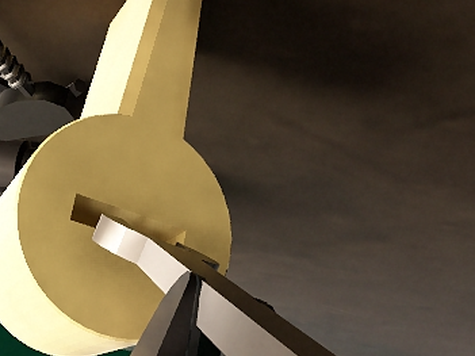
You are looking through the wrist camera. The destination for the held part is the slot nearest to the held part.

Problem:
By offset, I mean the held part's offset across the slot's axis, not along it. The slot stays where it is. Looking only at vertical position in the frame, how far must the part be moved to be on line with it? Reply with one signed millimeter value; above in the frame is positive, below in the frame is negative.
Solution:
+3.7 mm
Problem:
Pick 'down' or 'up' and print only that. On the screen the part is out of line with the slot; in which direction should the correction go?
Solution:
up
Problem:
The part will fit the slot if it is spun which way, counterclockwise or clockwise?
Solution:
counterclockwise
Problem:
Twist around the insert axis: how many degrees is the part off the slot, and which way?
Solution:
5°, clockwise
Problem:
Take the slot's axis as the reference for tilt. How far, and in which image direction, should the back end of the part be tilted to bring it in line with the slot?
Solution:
10° to the right
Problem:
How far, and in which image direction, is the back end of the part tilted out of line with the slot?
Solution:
10° to the left
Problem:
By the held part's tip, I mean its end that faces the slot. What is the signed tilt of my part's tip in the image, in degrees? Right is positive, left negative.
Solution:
10°
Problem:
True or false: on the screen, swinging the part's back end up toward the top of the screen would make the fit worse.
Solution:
False
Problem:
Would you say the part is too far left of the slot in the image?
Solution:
No
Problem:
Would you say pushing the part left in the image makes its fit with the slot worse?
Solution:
No
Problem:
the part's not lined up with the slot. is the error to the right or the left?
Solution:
to the right
